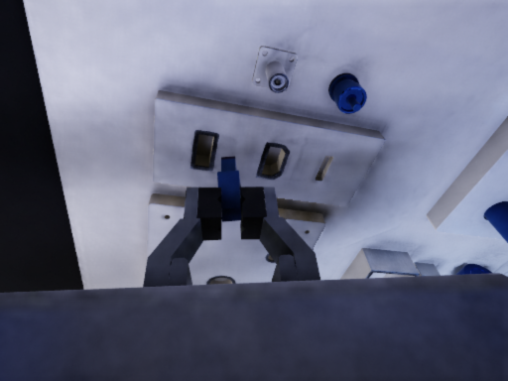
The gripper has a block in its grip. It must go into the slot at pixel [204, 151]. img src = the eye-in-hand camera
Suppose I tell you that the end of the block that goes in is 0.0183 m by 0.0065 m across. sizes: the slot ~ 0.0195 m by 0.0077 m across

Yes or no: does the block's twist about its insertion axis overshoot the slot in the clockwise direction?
No
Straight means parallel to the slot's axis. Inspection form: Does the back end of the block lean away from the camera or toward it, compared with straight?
The back end leans 9.3° away from the camera.
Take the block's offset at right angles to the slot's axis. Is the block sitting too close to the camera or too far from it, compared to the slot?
Too far
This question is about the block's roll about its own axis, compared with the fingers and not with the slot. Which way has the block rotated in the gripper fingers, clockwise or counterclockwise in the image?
Counterclockwise
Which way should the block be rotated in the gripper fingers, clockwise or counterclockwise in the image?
Clockwise
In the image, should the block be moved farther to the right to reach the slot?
No
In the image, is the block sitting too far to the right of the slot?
Yes
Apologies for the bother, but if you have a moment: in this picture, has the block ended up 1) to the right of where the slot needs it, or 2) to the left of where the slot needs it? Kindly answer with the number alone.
1
